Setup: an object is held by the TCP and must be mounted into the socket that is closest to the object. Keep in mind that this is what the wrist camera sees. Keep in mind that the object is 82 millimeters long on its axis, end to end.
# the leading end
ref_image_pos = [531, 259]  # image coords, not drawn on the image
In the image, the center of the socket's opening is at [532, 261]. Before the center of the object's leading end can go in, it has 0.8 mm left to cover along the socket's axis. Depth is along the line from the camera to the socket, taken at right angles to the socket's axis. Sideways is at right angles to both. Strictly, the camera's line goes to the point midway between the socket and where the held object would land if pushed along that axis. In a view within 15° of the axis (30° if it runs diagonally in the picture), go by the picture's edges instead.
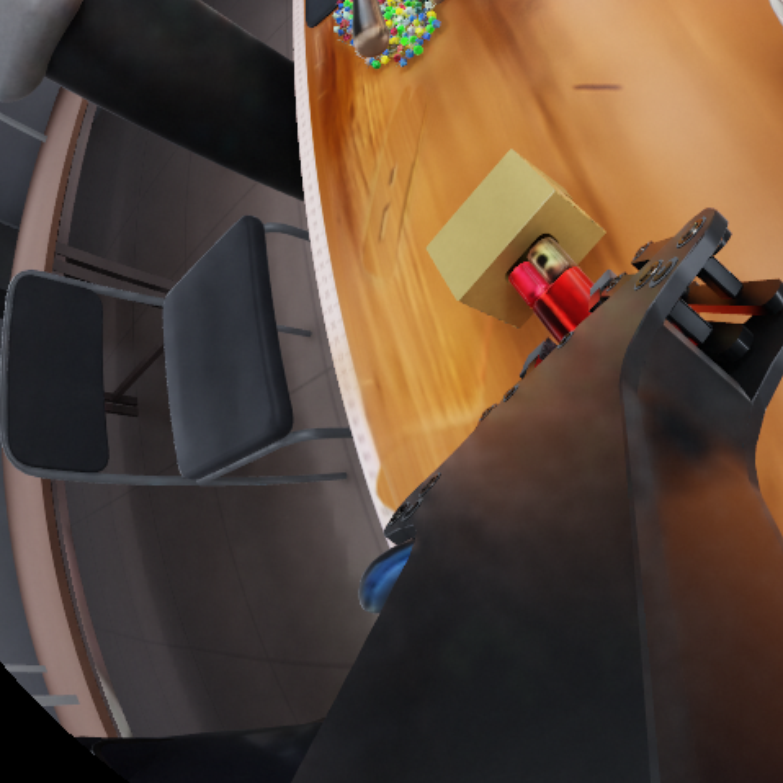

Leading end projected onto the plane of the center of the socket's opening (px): [529, 258]
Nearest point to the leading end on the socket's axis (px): [533, 262]

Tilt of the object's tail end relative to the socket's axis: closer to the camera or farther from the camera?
Farther

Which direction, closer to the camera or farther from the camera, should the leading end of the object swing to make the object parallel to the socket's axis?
Farther

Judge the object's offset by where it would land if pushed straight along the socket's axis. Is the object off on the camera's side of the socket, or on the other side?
the camera's side
